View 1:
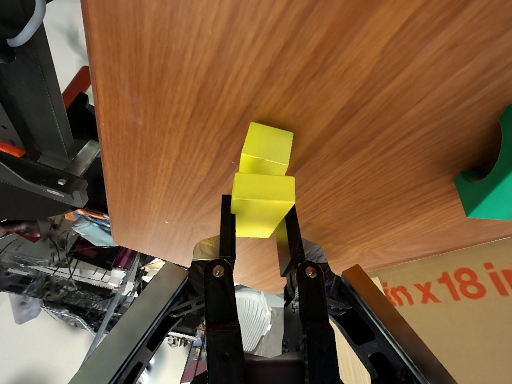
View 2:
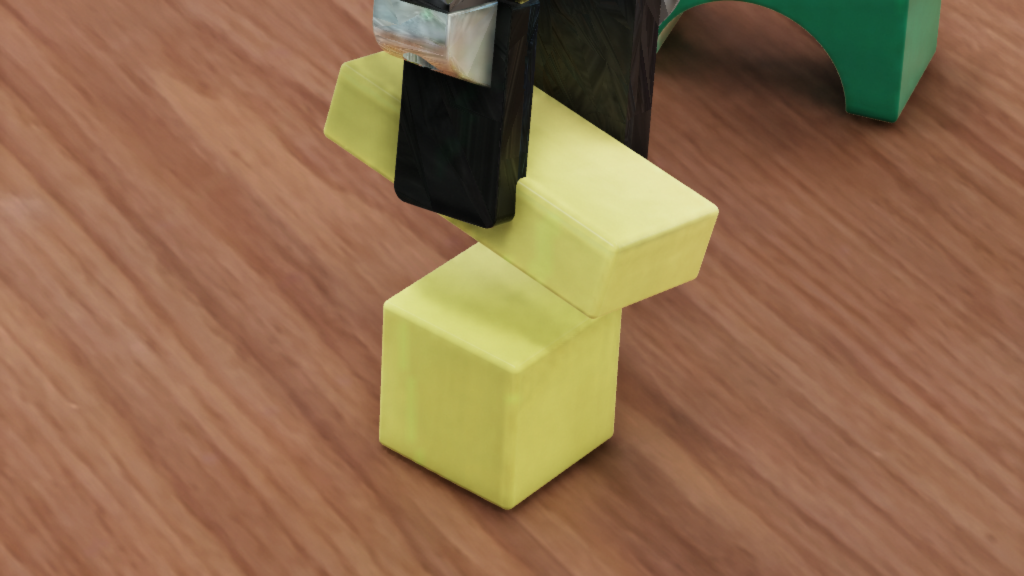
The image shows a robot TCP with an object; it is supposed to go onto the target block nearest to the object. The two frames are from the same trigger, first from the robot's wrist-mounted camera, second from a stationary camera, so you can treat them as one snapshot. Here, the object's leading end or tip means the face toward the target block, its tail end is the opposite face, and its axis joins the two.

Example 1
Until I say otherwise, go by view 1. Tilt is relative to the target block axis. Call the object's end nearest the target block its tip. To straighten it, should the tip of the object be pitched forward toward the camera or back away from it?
The tip should be pitched back away from the camera.
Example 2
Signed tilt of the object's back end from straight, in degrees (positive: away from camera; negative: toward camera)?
+8°
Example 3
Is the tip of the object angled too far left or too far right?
Too far left
